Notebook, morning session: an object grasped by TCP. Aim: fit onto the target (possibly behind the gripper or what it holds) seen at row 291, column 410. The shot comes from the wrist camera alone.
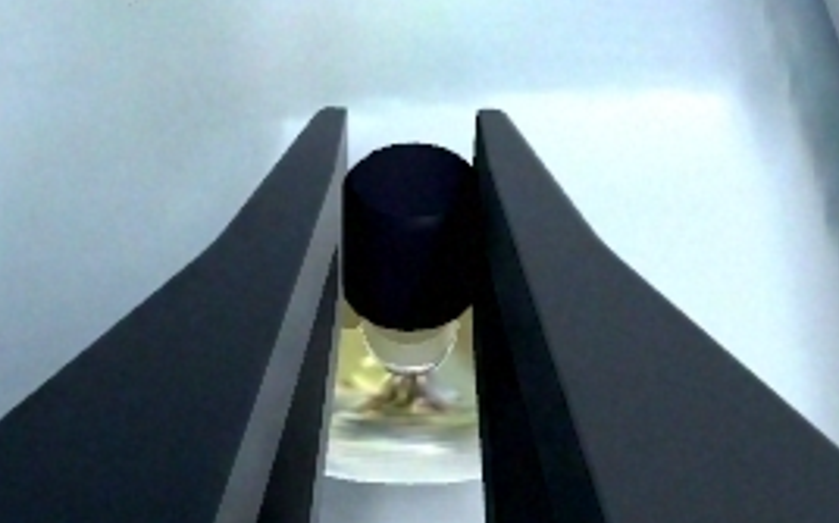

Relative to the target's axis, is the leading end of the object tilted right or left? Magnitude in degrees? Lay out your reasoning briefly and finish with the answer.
Leading end at (410, 284)
10 mm back along its center line: (412, 209)
If it were straight, that would be at (410, 255)
The difference has a component of 1.3 px right
At about 9.59 px/mm, that's 1.3 / 9.59 = 0.1 mm
Its rear end leans asin(0.1 / 10) = 1° that way, so its leading end points left
So: 1° left
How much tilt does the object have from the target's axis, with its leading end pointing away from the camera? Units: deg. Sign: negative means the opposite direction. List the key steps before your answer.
If it were straight, the object would be seen about 16° from end-on
It's seen about 49° from end-on
Its rear end leans 49 - 16 = 33° away from the camera, so its leading end points toward the camera
So: -33
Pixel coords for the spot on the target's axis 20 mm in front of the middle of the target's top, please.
(410, 232)
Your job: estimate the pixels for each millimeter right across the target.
8.7
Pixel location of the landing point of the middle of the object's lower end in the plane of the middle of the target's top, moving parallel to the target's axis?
(410, 297)
